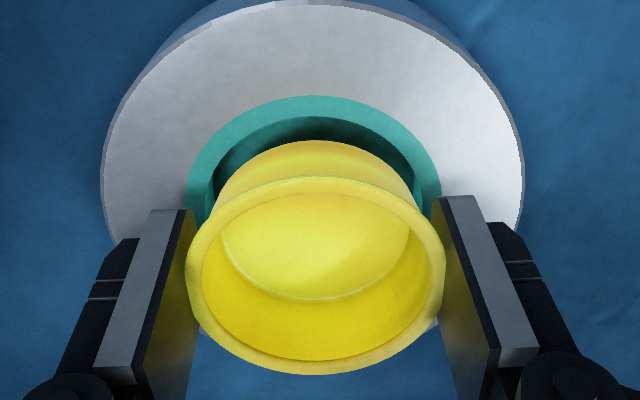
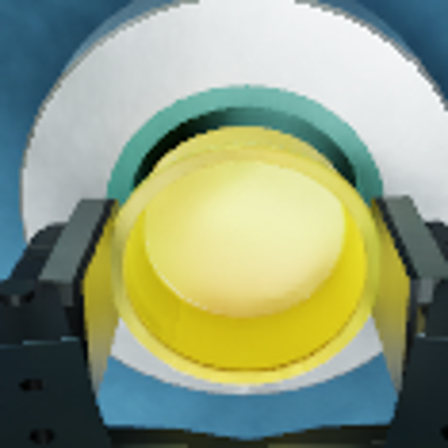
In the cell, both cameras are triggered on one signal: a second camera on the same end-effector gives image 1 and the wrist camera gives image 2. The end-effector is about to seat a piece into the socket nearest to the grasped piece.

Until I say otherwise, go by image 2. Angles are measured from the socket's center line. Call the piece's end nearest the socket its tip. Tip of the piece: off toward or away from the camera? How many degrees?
Away, 2°
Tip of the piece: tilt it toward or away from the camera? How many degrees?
Toward, 2°
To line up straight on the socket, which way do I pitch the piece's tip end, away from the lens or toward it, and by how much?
Toward the lens, 2°
